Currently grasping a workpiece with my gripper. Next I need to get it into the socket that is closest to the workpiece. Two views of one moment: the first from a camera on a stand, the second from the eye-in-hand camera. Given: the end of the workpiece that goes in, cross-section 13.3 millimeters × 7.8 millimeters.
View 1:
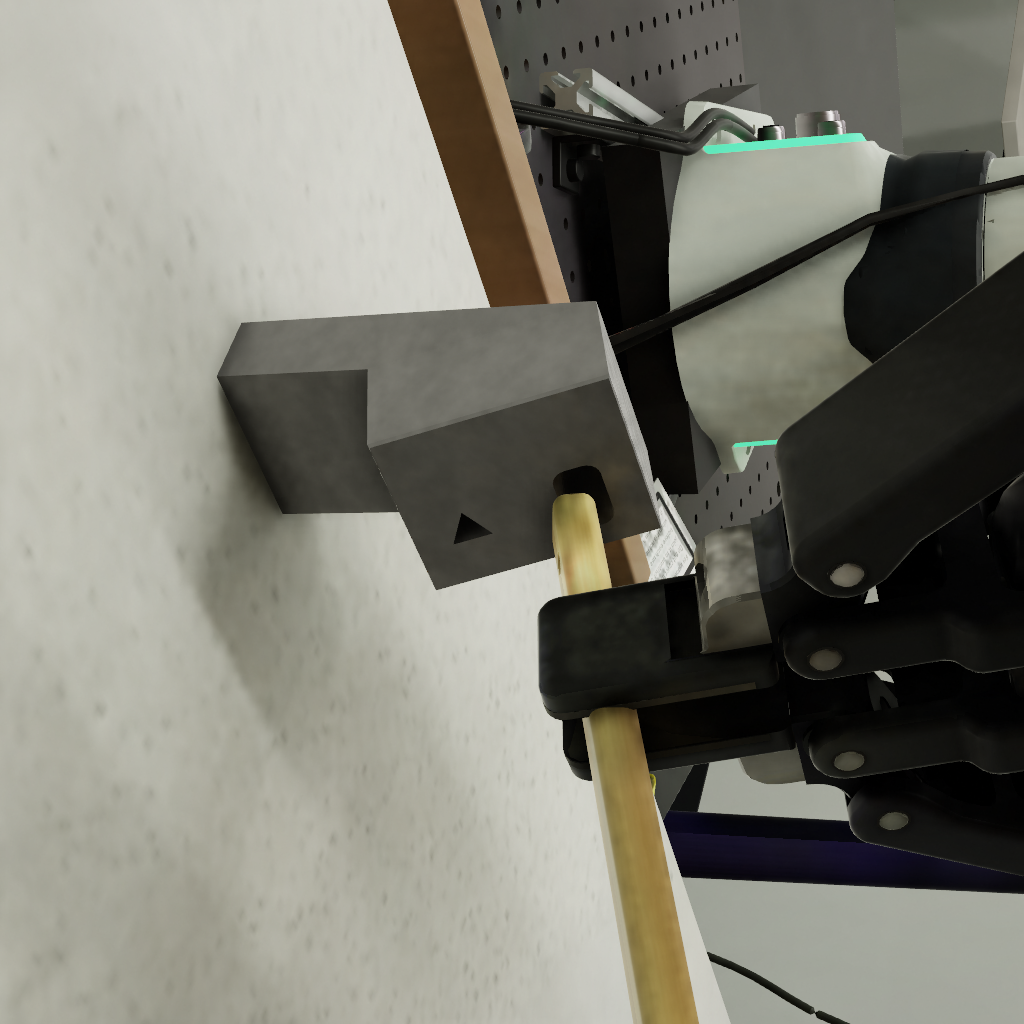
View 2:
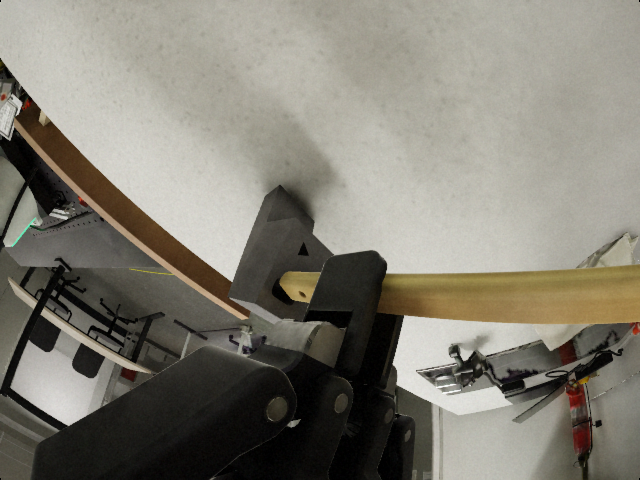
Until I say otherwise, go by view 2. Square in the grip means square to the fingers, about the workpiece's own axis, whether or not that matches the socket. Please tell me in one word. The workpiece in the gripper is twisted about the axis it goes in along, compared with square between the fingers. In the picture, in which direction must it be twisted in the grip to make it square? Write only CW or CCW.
CCW

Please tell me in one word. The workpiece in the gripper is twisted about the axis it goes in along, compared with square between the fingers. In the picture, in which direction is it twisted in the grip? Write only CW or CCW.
CW

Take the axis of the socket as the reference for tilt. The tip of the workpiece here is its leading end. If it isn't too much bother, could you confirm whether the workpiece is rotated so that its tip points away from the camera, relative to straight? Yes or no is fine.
Yes

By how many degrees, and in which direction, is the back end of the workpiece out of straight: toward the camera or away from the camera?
4°, toward the camera

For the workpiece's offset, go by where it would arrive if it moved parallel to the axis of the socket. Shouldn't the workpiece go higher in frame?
No

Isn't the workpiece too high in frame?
Yes

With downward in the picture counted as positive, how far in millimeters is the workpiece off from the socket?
-3.1 mm

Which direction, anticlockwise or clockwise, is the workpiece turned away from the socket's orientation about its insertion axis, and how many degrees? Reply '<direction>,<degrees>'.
clockwise,17

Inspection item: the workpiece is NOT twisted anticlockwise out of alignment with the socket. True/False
True
